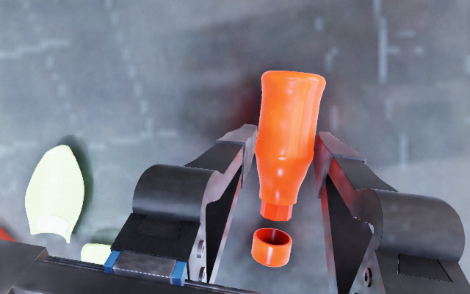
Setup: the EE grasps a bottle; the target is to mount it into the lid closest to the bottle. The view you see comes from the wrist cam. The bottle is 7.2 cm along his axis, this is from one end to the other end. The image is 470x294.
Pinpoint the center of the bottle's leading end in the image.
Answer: (275, 215)

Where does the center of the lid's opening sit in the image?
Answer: (272, 236)

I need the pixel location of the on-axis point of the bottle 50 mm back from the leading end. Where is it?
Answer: (288, 118)

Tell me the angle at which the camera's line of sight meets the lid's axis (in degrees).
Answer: 63°

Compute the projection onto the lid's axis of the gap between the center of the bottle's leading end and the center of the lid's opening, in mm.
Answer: 12.9 mm

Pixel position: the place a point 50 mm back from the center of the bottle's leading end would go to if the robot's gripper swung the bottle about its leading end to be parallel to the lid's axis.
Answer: (290, 119)

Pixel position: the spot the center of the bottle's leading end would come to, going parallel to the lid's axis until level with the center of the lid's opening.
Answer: (272, 238)

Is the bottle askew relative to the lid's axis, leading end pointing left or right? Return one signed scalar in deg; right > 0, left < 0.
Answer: 1

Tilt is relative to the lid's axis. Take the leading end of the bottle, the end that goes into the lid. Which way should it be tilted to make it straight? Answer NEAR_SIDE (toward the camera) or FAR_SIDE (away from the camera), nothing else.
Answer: FAR_SIDE

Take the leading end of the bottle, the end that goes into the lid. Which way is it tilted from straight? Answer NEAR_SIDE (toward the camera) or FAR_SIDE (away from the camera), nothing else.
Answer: NEAR_SIDE

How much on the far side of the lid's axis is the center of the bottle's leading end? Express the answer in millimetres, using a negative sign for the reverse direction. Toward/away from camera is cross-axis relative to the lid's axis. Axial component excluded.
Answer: -2.1

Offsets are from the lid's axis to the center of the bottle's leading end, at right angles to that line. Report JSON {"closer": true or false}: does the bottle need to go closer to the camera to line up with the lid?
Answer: {"closer": false}

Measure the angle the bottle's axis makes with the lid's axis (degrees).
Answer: 2°
